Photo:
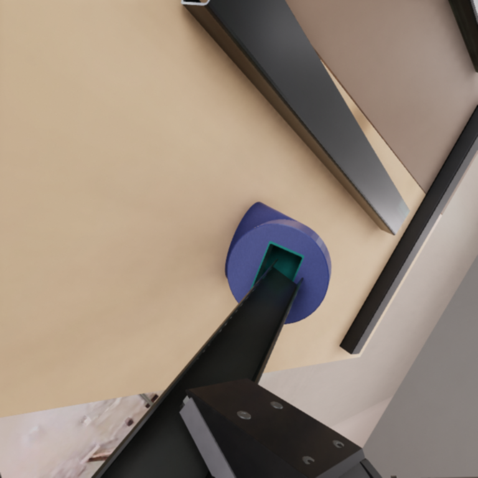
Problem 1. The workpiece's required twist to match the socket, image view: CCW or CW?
CCW

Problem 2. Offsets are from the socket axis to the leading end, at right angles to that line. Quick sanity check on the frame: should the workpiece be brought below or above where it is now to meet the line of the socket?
Above

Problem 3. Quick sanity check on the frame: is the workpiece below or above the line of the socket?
Below

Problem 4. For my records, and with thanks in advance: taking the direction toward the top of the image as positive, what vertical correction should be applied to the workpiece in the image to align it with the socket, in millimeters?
+9.7 mm
